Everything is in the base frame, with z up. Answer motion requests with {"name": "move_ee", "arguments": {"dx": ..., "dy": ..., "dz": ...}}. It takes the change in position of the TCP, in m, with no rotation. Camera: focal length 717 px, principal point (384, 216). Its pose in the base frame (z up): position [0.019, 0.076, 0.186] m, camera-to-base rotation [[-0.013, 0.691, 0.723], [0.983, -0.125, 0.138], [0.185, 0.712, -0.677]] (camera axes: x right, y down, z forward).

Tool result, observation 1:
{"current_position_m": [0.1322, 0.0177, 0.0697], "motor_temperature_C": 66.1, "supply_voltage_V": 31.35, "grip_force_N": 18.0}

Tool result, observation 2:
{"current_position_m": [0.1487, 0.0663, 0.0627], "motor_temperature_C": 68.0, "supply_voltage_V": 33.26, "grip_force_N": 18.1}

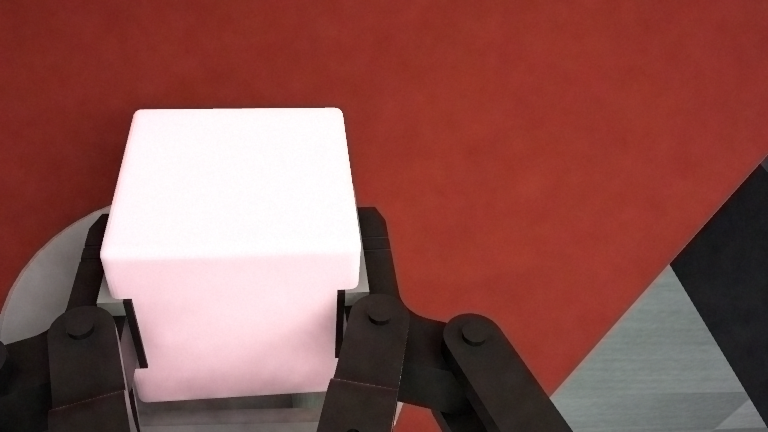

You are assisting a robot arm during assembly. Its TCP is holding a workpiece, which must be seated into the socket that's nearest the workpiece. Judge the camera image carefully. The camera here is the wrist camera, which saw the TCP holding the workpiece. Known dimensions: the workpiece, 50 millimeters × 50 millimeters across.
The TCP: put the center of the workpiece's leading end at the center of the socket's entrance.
{"name": "move_ee", "arguments": {"dx": 0.0076, "dy": -0.0086, "dz": -0.0045}}
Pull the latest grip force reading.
18.1 N
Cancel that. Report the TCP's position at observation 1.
[0.1322, 0.0177, 0.0697]
